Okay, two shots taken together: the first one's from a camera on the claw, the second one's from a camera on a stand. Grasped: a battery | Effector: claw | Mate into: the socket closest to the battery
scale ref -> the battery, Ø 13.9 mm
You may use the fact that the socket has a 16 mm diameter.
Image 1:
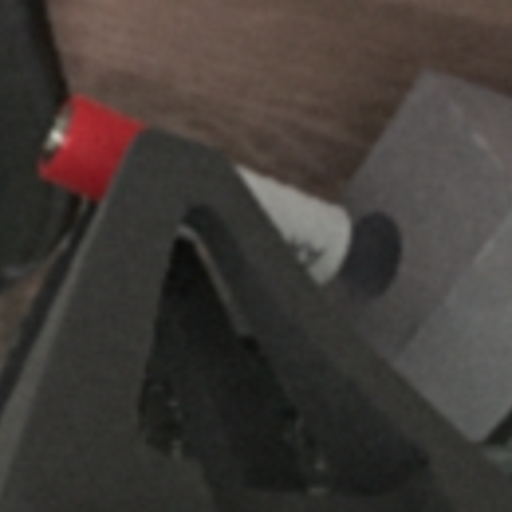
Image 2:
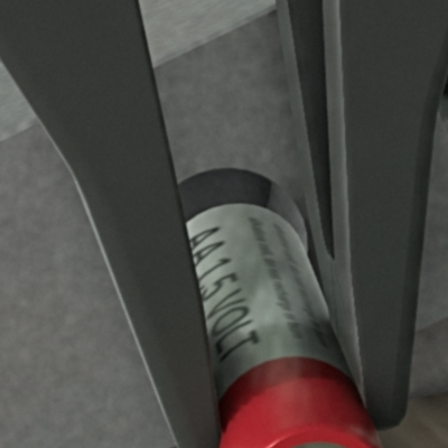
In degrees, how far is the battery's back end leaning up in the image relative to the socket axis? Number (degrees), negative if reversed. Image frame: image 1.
8

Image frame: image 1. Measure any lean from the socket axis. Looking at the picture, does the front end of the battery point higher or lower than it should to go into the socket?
lower

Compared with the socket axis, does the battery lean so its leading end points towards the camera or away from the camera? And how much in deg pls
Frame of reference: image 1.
Towards, 7°

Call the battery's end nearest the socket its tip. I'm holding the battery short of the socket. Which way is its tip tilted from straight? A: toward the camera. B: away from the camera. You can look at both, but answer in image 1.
A

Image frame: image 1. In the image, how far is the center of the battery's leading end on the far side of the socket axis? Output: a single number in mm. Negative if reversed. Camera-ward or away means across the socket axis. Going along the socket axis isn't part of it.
-0.3
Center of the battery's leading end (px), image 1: [328, 248]
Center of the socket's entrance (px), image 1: [370, 256]
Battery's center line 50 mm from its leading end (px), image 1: [49, 131]
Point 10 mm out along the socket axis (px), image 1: [323, 247]
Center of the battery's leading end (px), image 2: [233, 267]
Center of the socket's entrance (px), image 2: [225, 247]
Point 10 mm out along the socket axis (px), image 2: [237, 271]
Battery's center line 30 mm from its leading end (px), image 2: [281, 403]
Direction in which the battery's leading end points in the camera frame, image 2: [-0.08, -0.40, 0.91]
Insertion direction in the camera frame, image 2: [-0.04, -0.23, 0.97]
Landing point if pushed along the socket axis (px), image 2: [223, 246]
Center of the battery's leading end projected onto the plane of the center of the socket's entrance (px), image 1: [371, 257]
